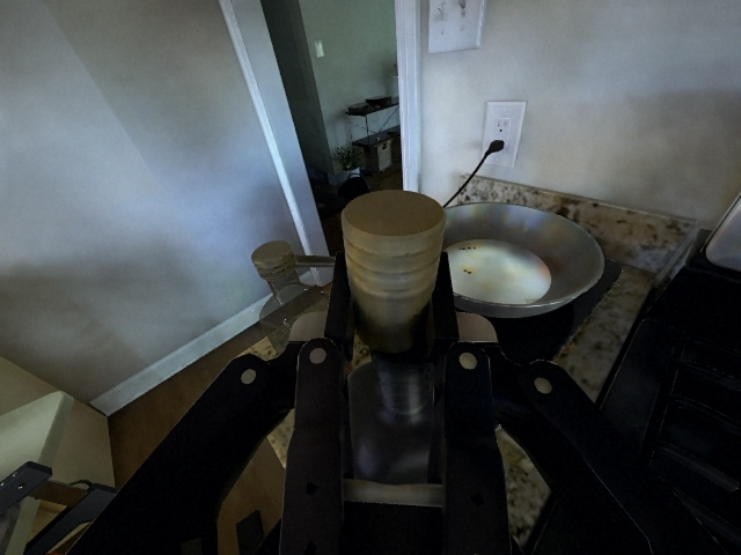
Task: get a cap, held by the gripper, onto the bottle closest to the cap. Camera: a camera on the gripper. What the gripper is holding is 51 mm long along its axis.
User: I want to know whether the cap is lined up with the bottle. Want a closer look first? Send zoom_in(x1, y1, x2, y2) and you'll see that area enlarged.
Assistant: zoom_in(230, 120, 520, 410)
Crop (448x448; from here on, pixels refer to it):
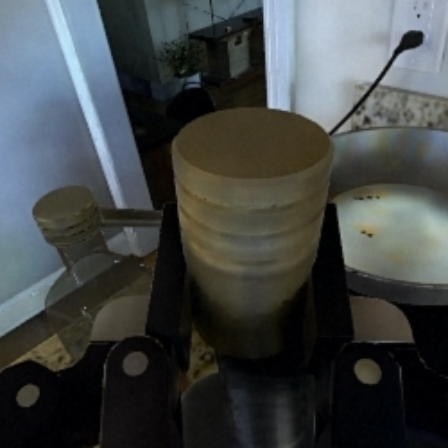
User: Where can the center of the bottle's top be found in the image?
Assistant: (259, 321)
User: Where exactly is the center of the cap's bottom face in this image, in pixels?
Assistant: (247, 311)
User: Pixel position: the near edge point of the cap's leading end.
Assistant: (252, 359)
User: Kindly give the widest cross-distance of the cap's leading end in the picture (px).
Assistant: 112 px
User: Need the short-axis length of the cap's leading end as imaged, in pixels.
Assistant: 87 px
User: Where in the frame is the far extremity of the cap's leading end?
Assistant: (244, 272)
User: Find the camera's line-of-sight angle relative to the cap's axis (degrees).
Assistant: 40 deg
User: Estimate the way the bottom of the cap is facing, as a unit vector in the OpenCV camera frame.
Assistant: [0.03, 0.76, 0.65]
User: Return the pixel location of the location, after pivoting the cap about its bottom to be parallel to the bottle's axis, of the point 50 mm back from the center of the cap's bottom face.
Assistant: (228, 144)
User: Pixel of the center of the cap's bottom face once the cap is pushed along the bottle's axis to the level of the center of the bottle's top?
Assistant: (249, 329)
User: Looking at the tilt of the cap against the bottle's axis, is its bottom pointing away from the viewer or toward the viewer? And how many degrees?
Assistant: 0 deg
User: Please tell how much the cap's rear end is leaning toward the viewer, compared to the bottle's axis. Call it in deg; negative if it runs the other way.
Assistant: 0
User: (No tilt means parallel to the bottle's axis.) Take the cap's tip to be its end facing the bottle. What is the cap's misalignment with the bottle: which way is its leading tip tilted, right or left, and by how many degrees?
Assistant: Left, 5 degrees
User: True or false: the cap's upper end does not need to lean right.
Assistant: true
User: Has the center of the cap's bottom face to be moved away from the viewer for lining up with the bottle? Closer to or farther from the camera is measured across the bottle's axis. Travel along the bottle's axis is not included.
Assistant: yes
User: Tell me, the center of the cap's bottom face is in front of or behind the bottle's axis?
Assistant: in front
